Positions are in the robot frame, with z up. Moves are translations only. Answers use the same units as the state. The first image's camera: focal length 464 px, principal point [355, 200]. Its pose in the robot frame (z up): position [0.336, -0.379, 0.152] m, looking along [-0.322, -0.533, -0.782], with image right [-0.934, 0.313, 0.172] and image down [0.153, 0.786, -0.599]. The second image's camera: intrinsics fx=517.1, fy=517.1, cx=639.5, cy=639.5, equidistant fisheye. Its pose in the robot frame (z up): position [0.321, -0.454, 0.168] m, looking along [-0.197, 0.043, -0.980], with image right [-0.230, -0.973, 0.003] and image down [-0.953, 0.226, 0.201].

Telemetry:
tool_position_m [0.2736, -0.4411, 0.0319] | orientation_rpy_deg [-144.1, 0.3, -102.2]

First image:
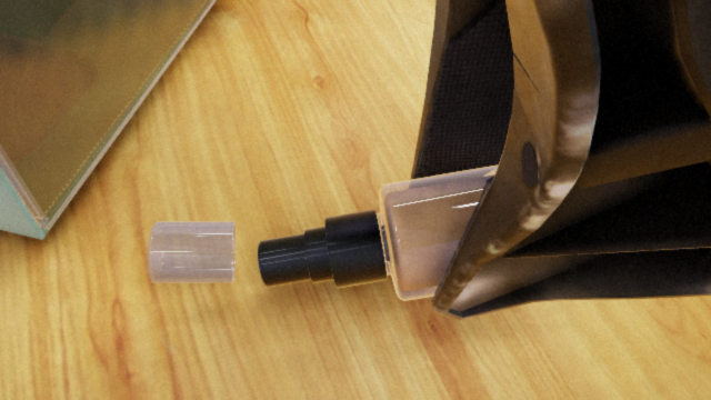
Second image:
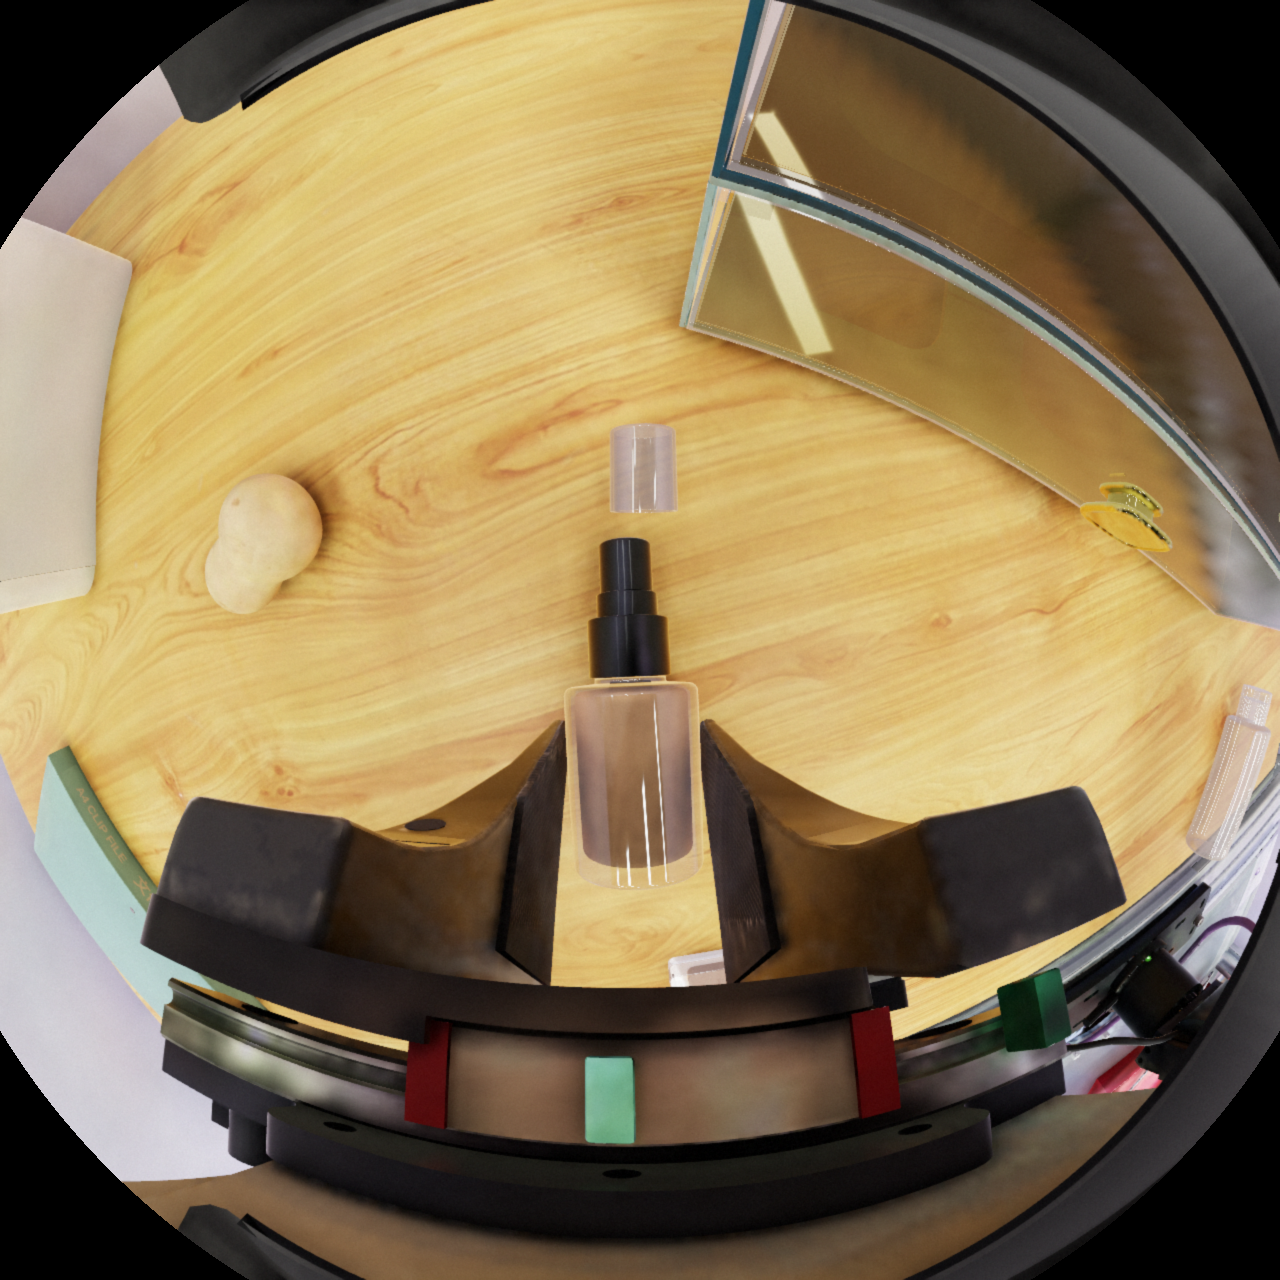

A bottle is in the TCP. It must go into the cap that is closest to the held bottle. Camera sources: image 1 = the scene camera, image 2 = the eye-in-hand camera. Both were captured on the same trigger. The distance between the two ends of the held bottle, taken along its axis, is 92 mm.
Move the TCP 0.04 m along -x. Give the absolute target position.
[0.2336, -0.4411, 0.0319]
